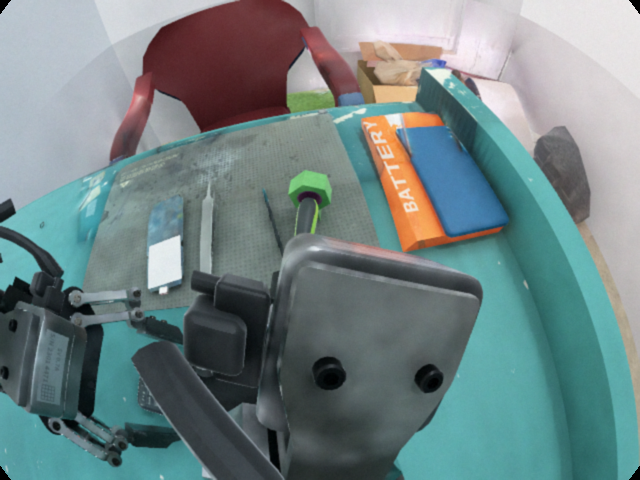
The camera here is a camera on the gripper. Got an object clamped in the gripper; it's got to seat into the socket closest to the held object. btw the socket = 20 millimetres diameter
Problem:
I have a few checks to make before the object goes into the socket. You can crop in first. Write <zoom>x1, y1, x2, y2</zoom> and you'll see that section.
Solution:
<zoom>270, 160, 370, 260</zoom>
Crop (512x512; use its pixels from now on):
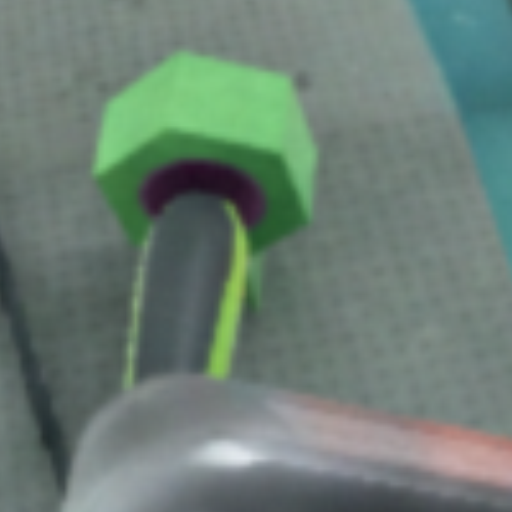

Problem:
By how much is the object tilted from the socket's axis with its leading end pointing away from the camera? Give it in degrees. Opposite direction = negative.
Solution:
-1

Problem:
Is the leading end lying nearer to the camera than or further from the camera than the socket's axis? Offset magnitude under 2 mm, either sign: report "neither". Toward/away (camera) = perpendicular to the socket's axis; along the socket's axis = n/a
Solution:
neither
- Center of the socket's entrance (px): [202, 200]
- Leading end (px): [202, 209]
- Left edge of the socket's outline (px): [144, 193]
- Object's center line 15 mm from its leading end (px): [192, 280]
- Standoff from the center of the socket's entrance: 2.1 mm
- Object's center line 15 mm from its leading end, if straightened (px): [193, 280]
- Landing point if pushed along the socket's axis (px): [203, 200]
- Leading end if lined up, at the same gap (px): [201, 210]
